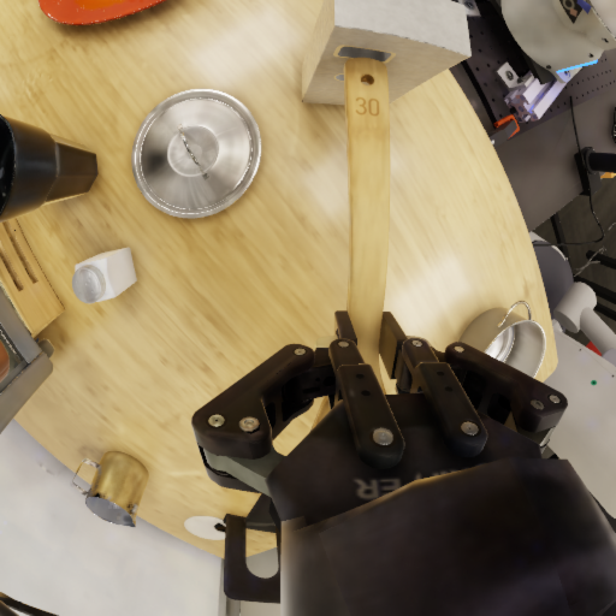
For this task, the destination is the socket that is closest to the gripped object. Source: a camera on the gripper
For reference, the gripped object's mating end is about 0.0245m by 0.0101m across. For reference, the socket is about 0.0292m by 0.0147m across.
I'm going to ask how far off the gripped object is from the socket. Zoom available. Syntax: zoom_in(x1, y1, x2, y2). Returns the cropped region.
zoom_in(280, 40, 450, 210)
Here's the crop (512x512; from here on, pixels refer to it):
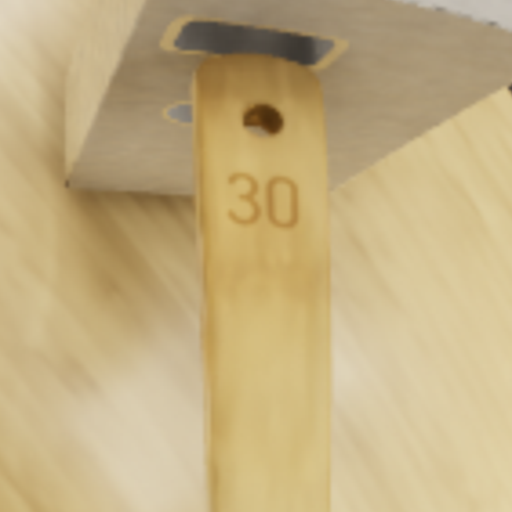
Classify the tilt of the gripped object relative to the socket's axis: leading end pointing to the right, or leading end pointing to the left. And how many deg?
left, 1 degree
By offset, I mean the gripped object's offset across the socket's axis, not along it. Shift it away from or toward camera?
Toward
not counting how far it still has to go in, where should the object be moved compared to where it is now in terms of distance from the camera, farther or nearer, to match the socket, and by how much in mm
nearer, 3.8 mm
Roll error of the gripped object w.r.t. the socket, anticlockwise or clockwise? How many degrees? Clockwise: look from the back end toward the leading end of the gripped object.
anticlockwise, 7 degrees
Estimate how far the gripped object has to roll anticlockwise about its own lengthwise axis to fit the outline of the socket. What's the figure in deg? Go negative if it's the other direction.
-7
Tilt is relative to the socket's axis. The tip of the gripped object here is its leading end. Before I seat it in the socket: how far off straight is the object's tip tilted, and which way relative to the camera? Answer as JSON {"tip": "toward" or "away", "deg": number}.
{"tip": "away", "deg": 8}
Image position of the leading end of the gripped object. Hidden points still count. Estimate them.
[254, 61]
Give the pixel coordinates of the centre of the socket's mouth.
[253, 43]
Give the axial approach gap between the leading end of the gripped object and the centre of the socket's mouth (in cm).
0.25 cm
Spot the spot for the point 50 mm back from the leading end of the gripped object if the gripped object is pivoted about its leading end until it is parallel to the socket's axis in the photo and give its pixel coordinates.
[257, 292]
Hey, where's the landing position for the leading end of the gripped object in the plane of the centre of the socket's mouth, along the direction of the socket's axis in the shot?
[254, 51]
